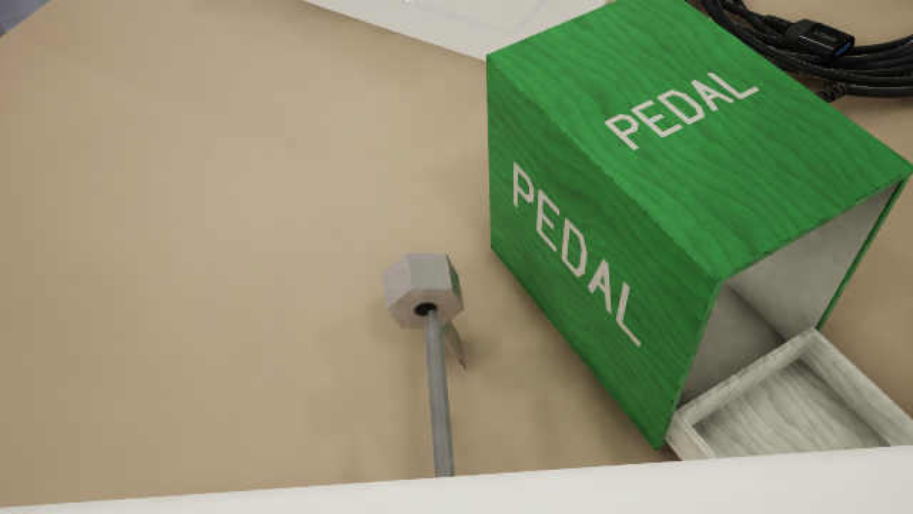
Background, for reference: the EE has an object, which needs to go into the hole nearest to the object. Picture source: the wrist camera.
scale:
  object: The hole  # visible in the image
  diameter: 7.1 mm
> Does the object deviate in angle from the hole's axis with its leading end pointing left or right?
Right
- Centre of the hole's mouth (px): (425, 309)
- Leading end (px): (431, 311)
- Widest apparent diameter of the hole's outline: 21 px
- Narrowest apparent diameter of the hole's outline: 12 px
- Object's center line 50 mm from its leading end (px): (443, 450)
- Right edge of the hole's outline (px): (436, 307)
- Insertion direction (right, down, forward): [-0.14, -0.77, 0.62]
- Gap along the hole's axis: 2.6 mm
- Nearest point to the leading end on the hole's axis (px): (426, 315)
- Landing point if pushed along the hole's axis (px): (430, 304)
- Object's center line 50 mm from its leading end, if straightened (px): (452, 449)
